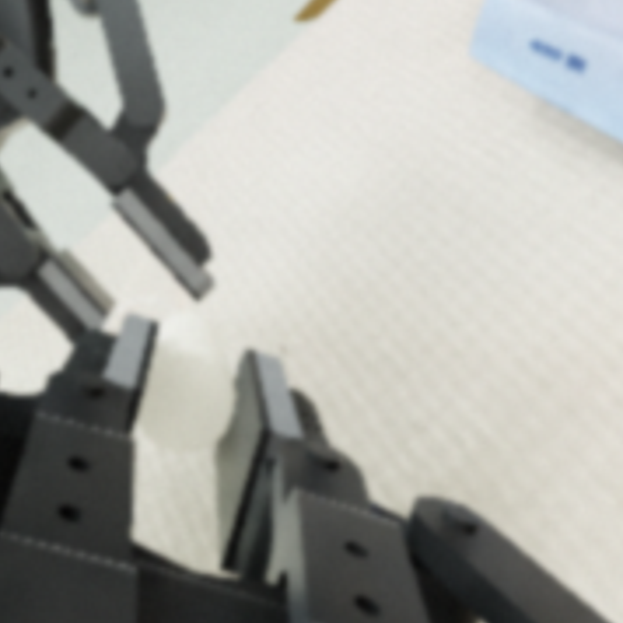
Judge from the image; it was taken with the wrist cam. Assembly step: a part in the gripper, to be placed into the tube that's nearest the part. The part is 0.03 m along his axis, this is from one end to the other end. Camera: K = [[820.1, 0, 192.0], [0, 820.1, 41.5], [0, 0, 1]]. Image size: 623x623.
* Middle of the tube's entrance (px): (145, 343)
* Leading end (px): (186, 348)
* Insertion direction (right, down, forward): [0.00, 0.15, 0.99]
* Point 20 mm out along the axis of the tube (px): (139, 364)
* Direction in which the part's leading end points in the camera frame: [0.01, 0.05, 1.00]
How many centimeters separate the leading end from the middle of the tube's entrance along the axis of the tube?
Can't tell exactly when looking along the axis: about 0 to 1.1 cm. A look from the side would settle it.
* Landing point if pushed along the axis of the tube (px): (186, 346)
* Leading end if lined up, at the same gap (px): (144, 345)
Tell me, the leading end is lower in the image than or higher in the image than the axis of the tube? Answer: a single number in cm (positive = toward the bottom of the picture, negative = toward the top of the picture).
0.1
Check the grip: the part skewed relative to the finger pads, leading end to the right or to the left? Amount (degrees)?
0°
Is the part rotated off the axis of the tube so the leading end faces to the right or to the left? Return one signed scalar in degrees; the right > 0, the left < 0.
1
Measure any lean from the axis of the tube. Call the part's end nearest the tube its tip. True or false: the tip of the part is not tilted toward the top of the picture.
False
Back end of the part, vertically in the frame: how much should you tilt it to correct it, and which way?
6°, up
